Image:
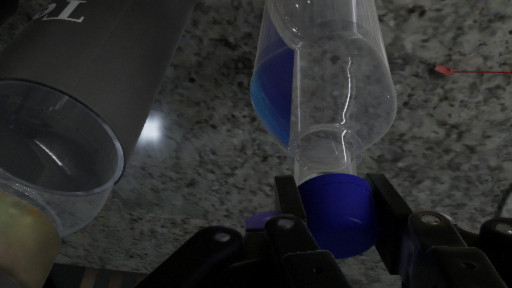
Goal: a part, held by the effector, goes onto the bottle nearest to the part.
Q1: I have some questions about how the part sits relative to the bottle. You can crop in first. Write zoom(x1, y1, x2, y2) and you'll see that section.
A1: zoom(240, 100, 420, 280)
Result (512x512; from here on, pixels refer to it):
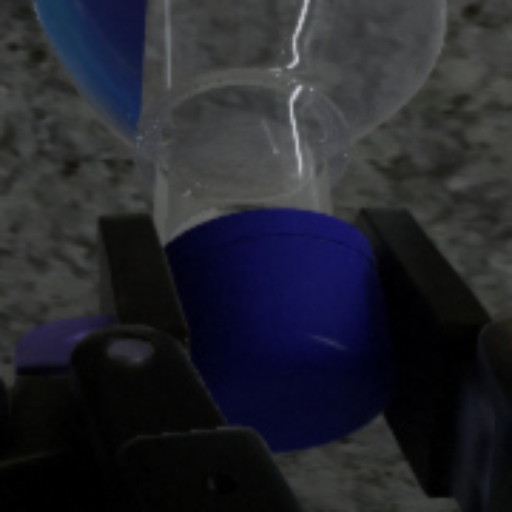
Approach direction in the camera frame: [0.09, -0.69, 0.72]
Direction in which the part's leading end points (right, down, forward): [-0.03, -0.77, 0.64]
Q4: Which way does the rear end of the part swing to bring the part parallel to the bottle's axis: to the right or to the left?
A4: Left
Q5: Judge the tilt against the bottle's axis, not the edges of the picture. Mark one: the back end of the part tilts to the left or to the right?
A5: right
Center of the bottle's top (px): (243, 257)
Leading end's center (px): (258, 273)
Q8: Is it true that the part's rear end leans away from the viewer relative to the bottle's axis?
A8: Yes
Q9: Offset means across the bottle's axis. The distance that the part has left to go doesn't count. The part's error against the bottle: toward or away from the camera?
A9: Toward
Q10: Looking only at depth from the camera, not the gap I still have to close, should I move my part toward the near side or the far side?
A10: Toward the far side.
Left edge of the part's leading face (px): (145, 284)
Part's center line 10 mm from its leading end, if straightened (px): (261, 335)
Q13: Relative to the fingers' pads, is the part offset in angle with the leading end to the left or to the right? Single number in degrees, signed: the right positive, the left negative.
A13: 0
